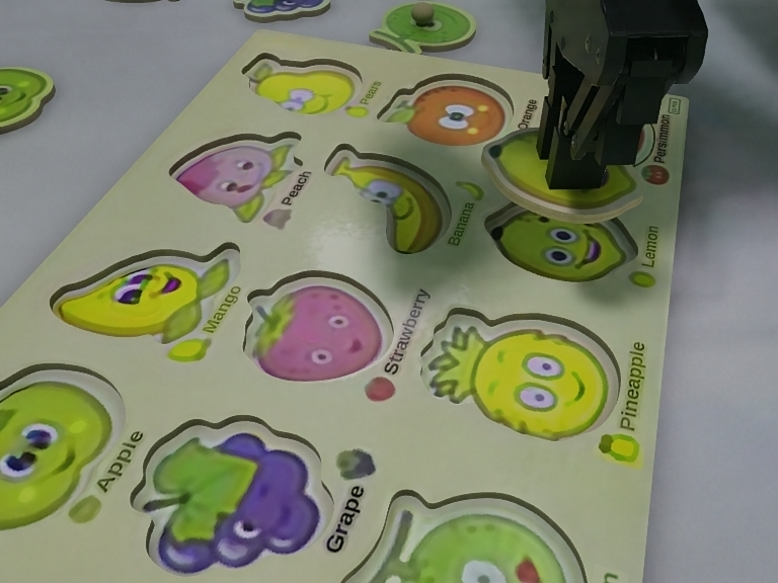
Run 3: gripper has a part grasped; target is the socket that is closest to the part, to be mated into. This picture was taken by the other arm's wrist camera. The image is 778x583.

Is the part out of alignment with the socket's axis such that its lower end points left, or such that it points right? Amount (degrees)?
4.9 degrees left
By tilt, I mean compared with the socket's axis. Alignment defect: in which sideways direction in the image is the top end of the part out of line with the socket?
Right
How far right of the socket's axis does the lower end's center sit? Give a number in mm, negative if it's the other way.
-4
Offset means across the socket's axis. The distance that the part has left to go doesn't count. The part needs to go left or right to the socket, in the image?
Right
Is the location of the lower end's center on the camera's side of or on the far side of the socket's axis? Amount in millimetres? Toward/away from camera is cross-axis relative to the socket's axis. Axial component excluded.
5 mm to the camera's side
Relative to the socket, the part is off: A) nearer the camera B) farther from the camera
A
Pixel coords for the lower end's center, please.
(561, 176)
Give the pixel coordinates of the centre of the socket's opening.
(560, 234)
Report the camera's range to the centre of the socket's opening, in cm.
29.7 cm
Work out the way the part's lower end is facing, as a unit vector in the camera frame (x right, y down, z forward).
[-0.08, 0.68, 0.73]
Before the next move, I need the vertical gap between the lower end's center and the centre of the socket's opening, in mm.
31
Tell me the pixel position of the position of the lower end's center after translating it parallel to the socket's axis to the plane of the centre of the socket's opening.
(548, 240)
